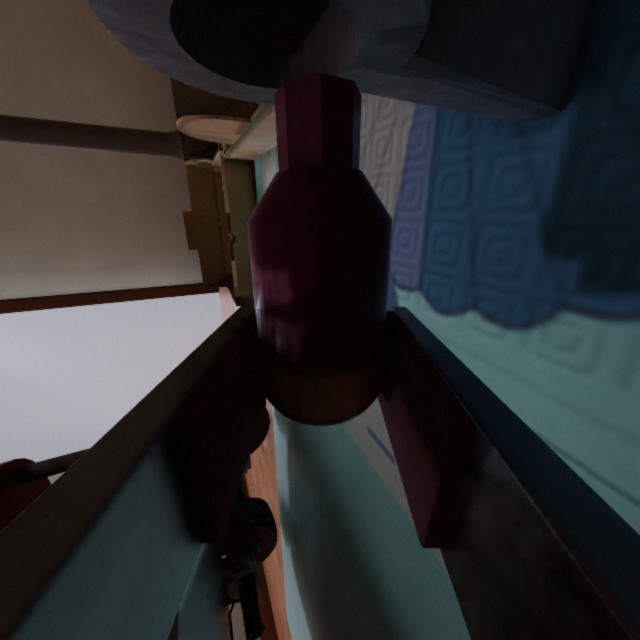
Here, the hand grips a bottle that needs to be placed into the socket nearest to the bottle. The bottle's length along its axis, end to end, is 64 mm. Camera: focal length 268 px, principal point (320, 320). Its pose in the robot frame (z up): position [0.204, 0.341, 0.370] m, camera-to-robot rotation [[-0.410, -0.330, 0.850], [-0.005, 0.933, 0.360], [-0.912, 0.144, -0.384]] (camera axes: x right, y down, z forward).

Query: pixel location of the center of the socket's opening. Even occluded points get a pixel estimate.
(270, 47)
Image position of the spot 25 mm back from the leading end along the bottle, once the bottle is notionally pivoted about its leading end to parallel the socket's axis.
(317, 236)
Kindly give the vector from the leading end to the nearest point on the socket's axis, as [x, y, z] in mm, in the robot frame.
[5.5, 0.0, 7.0]
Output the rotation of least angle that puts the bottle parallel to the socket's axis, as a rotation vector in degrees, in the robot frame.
[1, 0, -1]
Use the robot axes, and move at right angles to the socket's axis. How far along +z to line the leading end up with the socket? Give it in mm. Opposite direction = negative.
7.0
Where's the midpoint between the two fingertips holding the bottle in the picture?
(323, 348)
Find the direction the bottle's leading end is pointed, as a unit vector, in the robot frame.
[0.02, -1.00, 0.02]
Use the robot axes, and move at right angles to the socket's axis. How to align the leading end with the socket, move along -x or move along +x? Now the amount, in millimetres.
5.5 mm +x
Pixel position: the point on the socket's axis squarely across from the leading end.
(273, 99)
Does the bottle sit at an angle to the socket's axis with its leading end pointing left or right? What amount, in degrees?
1° left
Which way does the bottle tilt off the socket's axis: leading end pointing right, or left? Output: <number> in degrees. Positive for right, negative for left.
-1
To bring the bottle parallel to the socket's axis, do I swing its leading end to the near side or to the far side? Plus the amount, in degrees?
1° to the near side
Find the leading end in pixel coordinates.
(318, 95)
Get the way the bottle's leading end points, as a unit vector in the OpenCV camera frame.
[-0.02, -0.94, -0.35]
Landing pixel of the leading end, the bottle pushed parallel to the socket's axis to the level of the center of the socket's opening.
(318, 41)
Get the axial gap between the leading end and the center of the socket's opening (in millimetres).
7.6
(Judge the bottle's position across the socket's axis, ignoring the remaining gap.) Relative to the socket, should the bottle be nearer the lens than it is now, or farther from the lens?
Farther
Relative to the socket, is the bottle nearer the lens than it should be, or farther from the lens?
Nearer
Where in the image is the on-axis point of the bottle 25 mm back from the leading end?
(320, 236)
